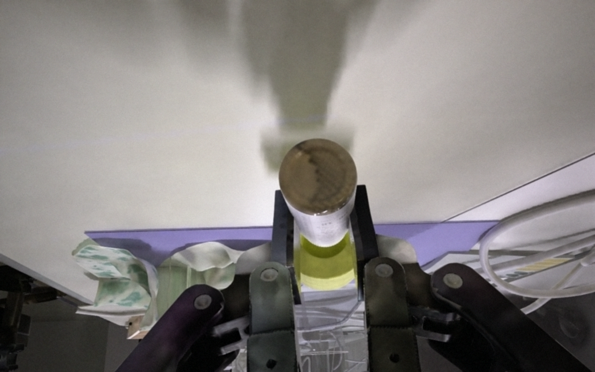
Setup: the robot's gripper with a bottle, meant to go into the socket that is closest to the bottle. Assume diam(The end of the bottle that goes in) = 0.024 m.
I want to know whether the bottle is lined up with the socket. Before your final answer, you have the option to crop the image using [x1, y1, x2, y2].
[250, 120, 450, 320]
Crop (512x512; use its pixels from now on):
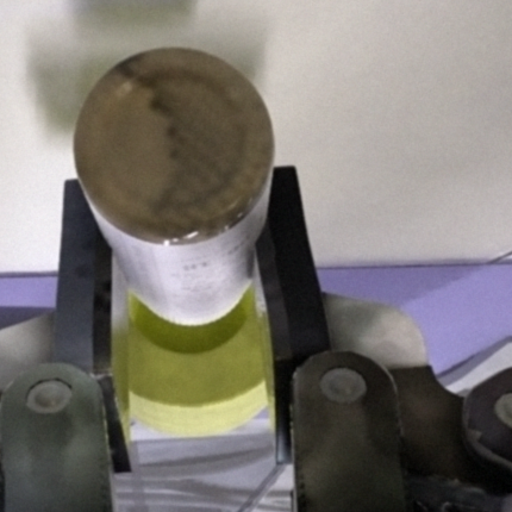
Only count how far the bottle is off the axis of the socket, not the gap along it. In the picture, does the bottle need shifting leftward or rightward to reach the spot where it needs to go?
It needs shifting leftward.
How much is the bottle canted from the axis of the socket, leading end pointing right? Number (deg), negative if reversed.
0.8
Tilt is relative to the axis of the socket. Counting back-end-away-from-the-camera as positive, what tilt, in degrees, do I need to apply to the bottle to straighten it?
5.0 degrees
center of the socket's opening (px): (188, 289)
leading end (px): (190, 267)
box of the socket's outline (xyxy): [123, 227, 253, 353]
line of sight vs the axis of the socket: 15.7 deg
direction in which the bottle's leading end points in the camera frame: [0.08, 0.28, 0.96]
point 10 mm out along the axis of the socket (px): (187, 274)
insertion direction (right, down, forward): [0.07, 0.36, 0.93]
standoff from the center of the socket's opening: 15.2 mm
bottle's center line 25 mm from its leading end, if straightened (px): (188, 221)
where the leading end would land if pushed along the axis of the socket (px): (192, 290)
